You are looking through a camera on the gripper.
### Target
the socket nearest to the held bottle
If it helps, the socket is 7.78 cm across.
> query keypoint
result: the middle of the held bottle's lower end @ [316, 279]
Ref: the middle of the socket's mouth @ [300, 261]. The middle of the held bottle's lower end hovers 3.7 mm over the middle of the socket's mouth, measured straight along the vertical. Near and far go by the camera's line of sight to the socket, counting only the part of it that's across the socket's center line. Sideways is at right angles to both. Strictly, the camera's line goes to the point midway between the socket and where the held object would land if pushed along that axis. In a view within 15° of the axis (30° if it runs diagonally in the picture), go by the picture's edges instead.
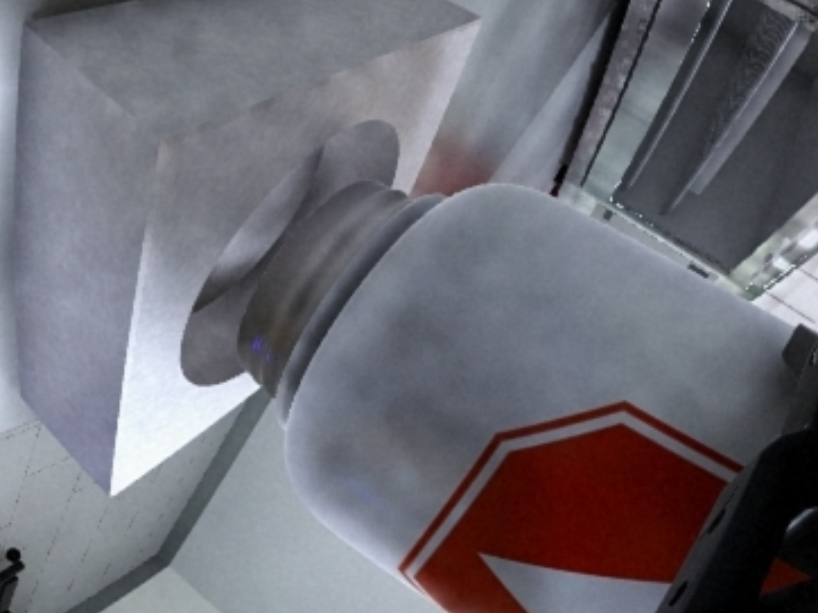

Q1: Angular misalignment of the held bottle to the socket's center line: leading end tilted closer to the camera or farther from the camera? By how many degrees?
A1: farther, 4°

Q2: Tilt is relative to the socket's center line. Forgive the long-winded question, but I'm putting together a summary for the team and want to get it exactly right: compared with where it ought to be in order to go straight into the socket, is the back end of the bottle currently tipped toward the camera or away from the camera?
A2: Toward
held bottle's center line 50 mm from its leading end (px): [488, 392]
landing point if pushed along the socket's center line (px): [305, 270]
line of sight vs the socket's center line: 71°

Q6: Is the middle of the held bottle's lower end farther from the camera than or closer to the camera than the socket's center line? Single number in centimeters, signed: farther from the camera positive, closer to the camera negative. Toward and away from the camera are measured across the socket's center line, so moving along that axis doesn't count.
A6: 0.7

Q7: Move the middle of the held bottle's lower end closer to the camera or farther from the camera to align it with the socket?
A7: closer

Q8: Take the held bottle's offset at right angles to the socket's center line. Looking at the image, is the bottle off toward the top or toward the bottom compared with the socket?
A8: It's off toward the bottom of the image.

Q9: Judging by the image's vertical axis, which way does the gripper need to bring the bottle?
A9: Up

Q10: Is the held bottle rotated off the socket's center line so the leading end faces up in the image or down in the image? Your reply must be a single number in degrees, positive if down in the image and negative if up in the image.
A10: 2

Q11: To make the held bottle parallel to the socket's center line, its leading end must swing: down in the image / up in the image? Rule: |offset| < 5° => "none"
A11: none
